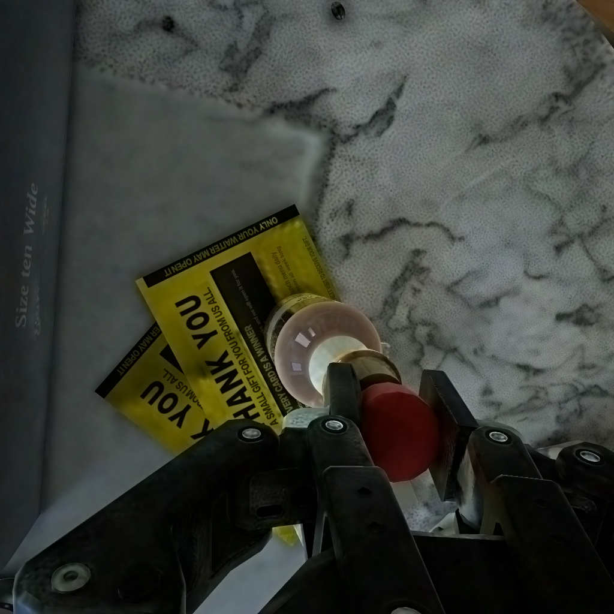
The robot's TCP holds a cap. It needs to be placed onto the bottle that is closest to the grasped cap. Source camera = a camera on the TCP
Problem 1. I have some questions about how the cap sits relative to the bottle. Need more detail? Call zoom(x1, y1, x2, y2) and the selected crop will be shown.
zoom(320, 350, 460, 490)
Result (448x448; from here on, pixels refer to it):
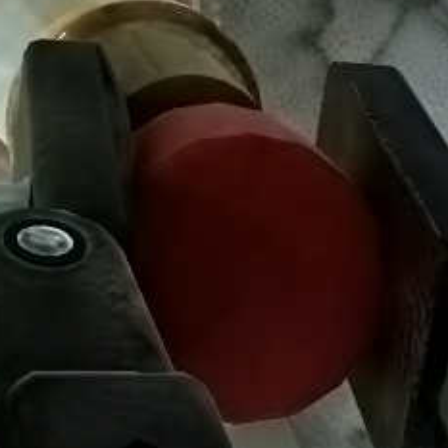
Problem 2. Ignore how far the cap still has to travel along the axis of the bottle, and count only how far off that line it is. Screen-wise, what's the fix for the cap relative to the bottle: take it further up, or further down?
Take it further up on the screen.
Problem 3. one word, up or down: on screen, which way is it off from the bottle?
down
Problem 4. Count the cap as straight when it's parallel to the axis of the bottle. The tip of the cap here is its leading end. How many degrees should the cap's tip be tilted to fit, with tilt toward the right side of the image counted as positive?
-6°
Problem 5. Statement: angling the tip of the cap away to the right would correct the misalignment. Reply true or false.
false
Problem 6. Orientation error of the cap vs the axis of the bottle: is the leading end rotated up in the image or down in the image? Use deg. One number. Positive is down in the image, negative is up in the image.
1
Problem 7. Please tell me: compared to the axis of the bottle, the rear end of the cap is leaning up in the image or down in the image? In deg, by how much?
up, 1°
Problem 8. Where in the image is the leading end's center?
(212, 233)
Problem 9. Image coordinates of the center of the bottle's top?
(185, 171)
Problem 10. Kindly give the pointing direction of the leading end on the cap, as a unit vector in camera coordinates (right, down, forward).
[-0.03, -0.06, 1.00]
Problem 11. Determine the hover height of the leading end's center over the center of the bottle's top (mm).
5.1 mm
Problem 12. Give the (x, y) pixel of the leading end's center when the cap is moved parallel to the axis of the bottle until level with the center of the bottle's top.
(197, 217)
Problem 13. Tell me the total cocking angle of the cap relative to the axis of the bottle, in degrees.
6°
